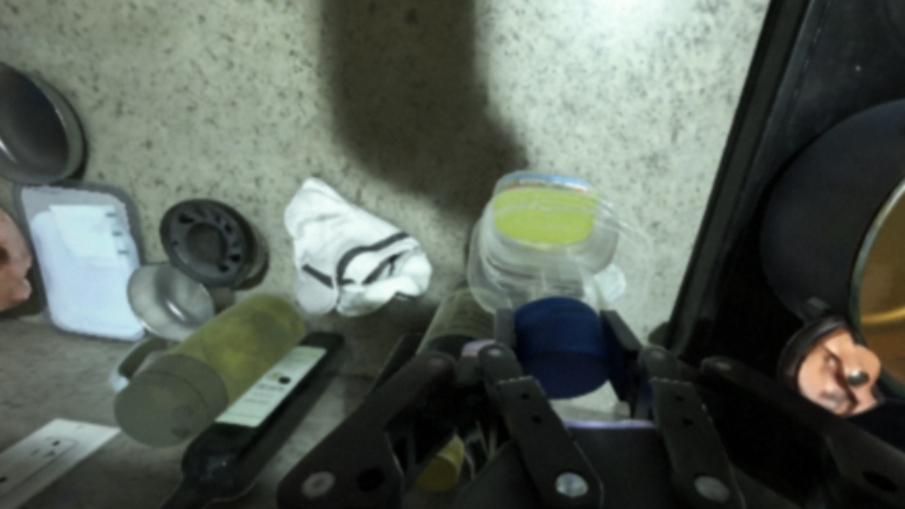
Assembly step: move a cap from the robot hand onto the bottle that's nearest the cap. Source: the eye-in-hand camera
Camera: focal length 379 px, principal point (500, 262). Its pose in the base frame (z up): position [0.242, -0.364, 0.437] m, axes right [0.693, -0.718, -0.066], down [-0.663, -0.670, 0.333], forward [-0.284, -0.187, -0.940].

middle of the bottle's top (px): (569, 313)
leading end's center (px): (552, 324)
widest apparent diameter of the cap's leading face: 93 px
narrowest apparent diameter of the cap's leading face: 53 px
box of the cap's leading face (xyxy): [506, 295, 598, 349]
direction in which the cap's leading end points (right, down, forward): [-0.01, -0.71, 0.70]
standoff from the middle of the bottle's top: 1.03 cm
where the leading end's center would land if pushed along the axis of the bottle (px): (550, 314)
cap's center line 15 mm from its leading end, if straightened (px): (554, 342)
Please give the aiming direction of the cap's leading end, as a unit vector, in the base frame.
[0.27, 0.35, -0.90]
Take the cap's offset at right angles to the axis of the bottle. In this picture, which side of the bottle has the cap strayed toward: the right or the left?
It has strayed toward the left.
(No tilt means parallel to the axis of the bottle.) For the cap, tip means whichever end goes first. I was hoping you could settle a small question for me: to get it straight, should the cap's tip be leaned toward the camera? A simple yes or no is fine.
No
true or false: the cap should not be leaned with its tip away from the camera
false
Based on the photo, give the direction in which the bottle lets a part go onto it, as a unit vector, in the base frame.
[0.00, 0.00, -1.00]
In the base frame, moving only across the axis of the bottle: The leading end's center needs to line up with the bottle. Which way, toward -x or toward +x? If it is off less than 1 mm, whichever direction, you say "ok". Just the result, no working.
+x
